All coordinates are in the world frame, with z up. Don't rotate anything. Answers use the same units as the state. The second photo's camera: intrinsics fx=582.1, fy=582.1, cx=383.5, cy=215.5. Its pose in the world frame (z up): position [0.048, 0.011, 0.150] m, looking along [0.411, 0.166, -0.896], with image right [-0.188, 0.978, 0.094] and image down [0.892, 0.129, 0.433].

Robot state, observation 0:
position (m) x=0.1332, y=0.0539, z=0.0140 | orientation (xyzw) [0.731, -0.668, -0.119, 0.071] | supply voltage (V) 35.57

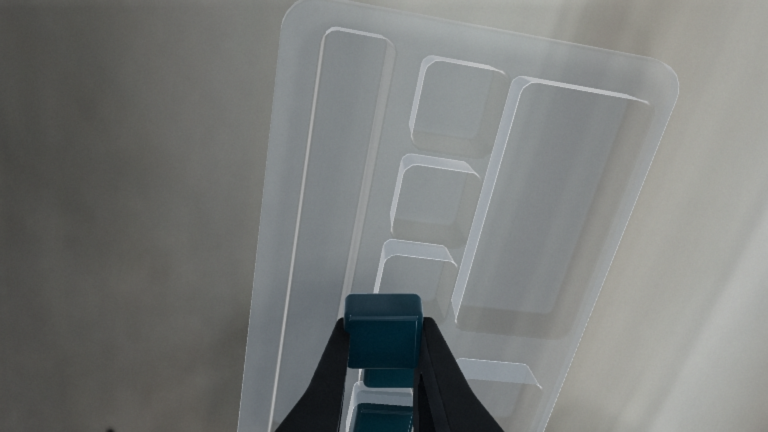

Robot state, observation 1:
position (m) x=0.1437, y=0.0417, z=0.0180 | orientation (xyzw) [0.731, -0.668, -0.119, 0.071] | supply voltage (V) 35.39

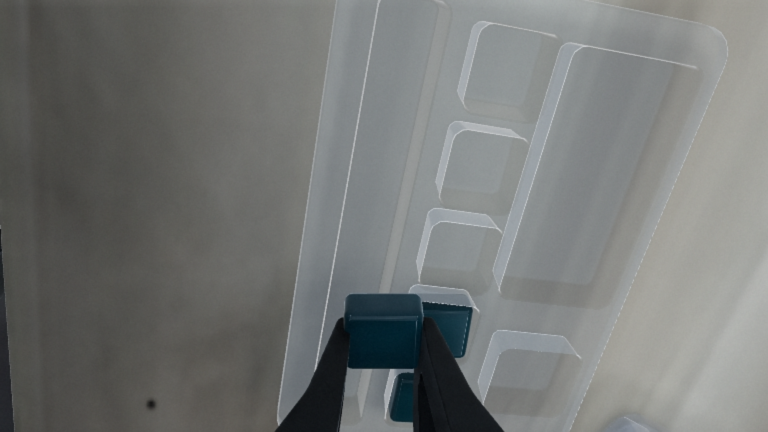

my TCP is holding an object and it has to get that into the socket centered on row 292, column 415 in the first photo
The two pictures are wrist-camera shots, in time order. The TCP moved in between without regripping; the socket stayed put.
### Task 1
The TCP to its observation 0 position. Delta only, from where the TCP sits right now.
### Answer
x=-0.0105, y=0.0122, z=-0.0040

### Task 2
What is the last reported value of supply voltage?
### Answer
35.39 V
